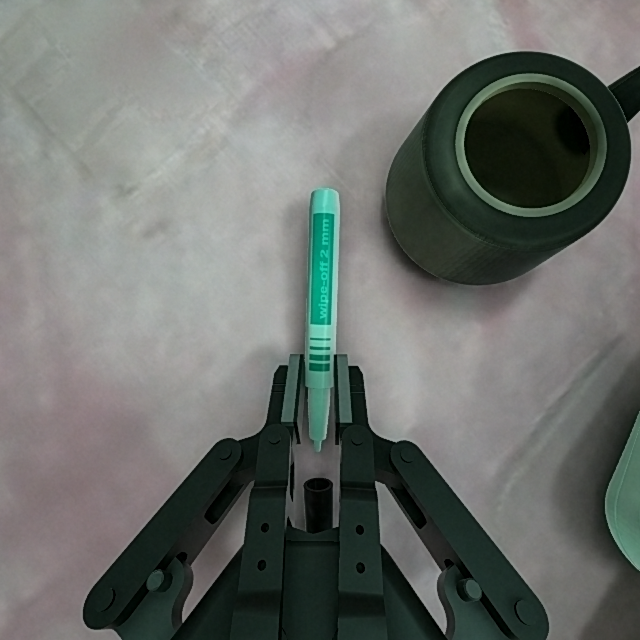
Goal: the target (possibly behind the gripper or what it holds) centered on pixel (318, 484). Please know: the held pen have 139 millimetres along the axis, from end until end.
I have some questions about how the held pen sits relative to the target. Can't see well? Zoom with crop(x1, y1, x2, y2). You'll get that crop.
crop(260, 390, 390, 520)
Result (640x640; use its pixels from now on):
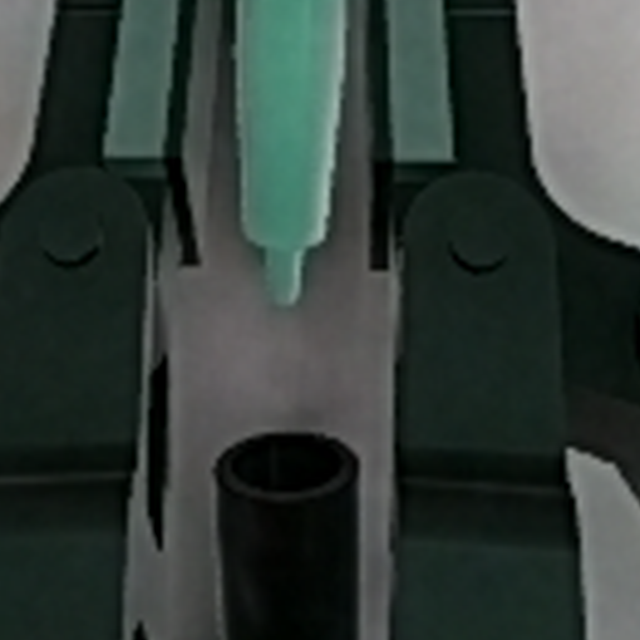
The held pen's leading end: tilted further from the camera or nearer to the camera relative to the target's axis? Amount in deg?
further, 6°
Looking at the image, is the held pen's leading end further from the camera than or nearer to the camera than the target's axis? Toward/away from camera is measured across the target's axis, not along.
further
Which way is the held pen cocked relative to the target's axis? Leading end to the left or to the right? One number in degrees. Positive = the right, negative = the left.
-3
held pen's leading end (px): [282, 302]
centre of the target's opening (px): [287, 464]
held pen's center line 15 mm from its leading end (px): [286, 170]
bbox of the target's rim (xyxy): [231, 438, 342, 492]
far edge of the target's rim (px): [286, 438]
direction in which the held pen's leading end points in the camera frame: [-0.03, 1.00, 0.05]
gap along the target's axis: 16.7 mm
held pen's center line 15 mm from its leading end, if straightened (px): [279, 165]
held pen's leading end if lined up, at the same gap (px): [283, 308]
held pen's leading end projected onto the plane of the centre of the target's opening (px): [286, 457]
